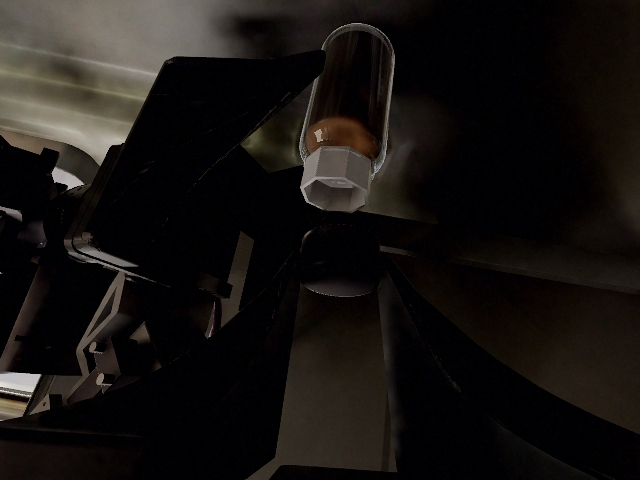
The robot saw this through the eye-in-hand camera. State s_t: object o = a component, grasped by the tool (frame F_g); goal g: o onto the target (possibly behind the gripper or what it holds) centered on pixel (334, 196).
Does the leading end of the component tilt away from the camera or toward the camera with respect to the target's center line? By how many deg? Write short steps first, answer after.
If it were straight, the component would be seen about 68° from end-on
It's seen about 60° from end-on
Its tail end leans 68 - 60 = 8° toward the camera, so its leading end points away from the camera
Answer: away, 8 deg
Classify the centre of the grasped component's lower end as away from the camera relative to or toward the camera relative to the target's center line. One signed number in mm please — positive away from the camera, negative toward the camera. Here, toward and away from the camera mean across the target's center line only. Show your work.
Leading end at [340, 245], target at [334, 196]
Gap along the axis ≈ 15.7 mm
Pushed straight on, it lands at [345, 215]
Its miss has a component of 17.4 px away from the camera
Scale that way ≈ 1.04 px/mm
Offset = 17.4 / 1.04 = 16.7 mm
Answer: 16.7
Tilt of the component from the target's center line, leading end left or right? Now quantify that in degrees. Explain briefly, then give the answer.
Leading end at [340, 245]
10 mm back along its center line: [339, 264]
If it were straight, that would be at [337, 265]
The difference has a component of 1.3 px right
At about 2.18 px/mm, that's 1.3 / 2.18 = 0.6 mm
Its tail end leans asin(0.6 / 10) = 3° that way, so its leading end points left
Answer: left, 3 deg
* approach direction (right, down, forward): [0.16, -0.91, 0.38]
